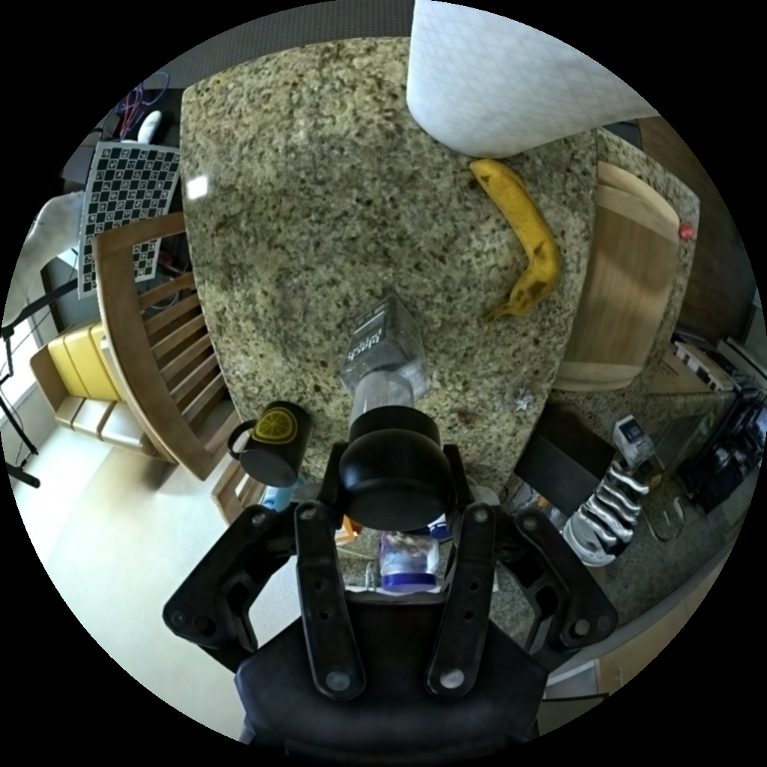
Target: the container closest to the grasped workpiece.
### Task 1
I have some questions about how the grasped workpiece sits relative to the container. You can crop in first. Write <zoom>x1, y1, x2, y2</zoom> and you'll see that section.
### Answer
<zoom>320, 320, 540, 540</zoom>
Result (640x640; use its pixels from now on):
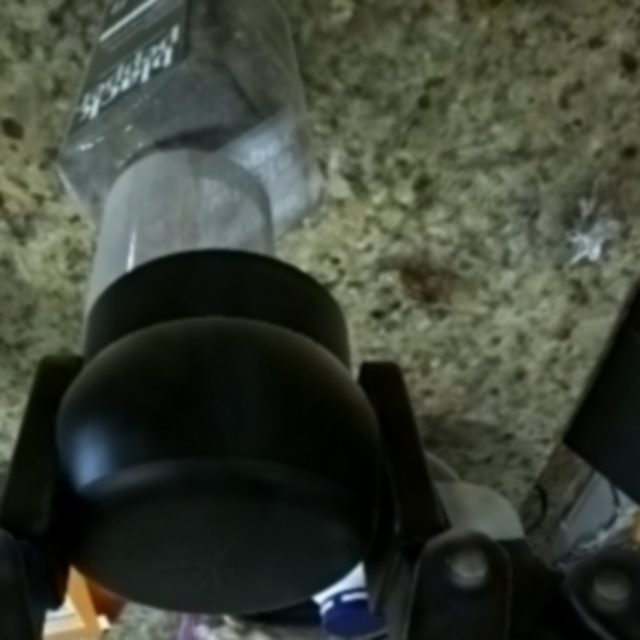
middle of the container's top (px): [182, 340]
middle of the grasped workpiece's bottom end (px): [216, 348]
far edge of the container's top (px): [181, 403]
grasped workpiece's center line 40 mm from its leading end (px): [213, 544]
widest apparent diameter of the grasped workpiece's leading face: 264 px
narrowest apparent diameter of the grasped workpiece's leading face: 180 px
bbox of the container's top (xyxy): [82, 266, 283, 402]
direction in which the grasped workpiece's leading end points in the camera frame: [0.04, -0.57, 0.82]
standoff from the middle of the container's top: 15 mm
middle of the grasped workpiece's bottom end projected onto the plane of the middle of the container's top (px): [216, 290]
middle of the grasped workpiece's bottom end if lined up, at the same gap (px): [179, 398]

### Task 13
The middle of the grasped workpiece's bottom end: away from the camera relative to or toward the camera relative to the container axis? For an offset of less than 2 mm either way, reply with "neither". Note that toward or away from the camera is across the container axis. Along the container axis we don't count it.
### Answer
toward

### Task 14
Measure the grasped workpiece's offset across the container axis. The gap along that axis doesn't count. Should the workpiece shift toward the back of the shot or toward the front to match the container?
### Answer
Toward the back

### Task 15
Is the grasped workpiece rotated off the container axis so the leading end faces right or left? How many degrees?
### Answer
0°

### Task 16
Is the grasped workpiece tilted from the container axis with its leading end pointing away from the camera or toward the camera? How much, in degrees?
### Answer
away, 1°

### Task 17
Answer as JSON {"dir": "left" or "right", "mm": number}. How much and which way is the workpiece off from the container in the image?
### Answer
{"dir": "right", "mm": 7}

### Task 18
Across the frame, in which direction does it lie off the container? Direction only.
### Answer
right
